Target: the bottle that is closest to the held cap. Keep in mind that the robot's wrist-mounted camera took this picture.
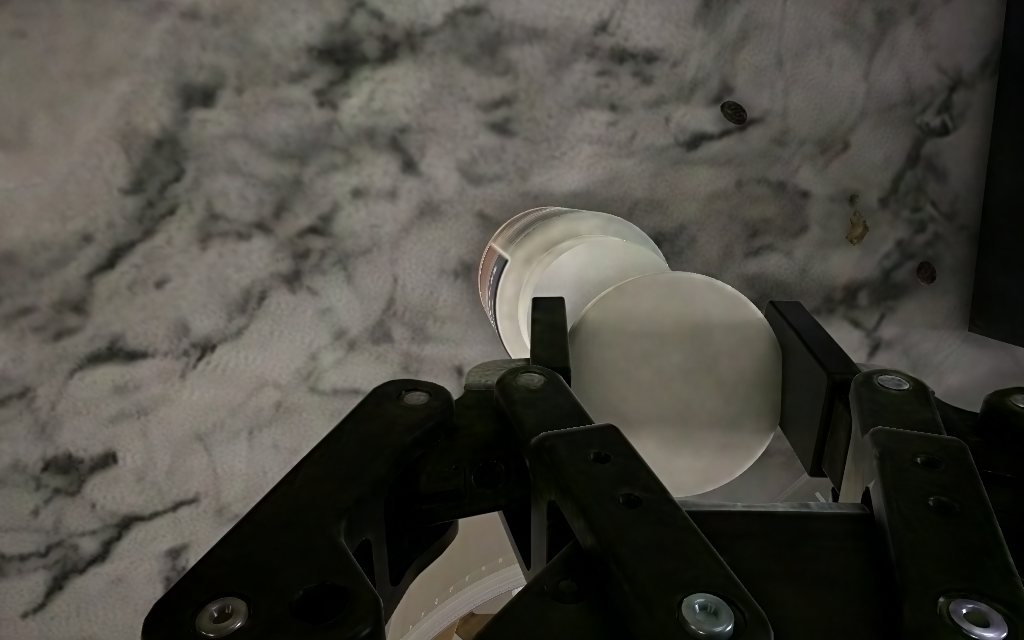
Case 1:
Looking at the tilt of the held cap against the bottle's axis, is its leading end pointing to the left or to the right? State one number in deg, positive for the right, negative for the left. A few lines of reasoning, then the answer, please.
Leading end at (663, 379)
10 mm back along its center line: (672, 385)
If it were straight, that would be at (678, 391)
The difference has a component of 5.4 px to the left
At about 4.72 px/mm, that's 5.4 / 4.72 = 1.1 mm
Its back end leans asin(1.1 / 10) = 6° that way, so its leading end points to the right
So: 6
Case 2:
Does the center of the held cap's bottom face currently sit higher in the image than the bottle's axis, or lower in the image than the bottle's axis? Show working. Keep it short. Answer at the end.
Leading end at (663, 379), bottle at (607, 320)
Gap along the axis ≈ 27.8 mm
Pushed straight on, it lands at (630, 352)
Its miss has a component of 32.9 px toward the bottom of the picture
Scale that way ≈ 3.87 px/mm
Offset = 32.9 / 3.87 = 8.5 mm
So: Lower
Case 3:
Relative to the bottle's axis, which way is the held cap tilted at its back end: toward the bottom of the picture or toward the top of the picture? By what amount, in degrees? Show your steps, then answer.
Leading end at (663, 379)
10 mm back along its center line: (672, 385)
If it were straight, that would be at (678, 391)
The difference has a component of 6.6 px toward the top of the picture
At about 4.72 px/mm, that's 6.6 / 4.72 = 1.4 mm
Its back end leans asin(1.4 / 10) = 8° that way, so its leading end points toward the bottom of the picture
So: 8° up
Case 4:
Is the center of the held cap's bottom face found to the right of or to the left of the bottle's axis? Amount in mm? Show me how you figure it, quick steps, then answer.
Leading end at (663, 379), bottle at (607, 320)
Gap along the axis ≈ 27.8 mm
Pushed straight on, it lands at (630, 352)
Its miss has a component of 24.0 px to the right
Scale that way ≈ 3.86 px/mm
Offset = 24.0 / 3.86 = 6.2 mm
So: 6.2 mm right
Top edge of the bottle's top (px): (608, 238)
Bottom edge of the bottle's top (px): (605, 399)
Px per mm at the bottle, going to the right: 3.9
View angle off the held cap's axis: 13°
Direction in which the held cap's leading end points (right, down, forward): [0.01, -0.03, 1.00]
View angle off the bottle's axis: 17°
